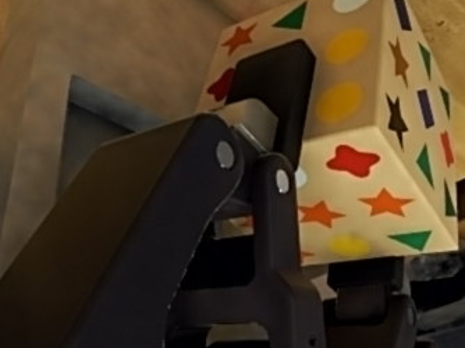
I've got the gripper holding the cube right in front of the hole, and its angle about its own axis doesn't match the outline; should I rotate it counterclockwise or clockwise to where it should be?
Rotate it 12° counterclockwise.
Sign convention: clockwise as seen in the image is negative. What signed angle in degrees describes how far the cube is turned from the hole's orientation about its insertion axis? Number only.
-12
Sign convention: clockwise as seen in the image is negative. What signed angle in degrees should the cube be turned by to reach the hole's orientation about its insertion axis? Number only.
12
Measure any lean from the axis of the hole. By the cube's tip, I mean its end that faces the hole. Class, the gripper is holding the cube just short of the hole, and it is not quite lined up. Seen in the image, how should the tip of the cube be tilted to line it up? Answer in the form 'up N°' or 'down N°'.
down 14°
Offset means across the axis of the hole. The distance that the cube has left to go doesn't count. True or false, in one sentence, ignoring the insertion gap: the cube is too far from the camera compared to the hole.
True, it is too far from the camera.
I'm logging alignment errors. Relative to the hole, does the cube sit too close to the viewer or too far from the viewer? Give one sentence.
It sits too far from the viewer.
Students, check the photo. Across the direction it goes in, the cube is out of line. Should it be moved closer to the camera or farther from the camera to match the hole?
Closer
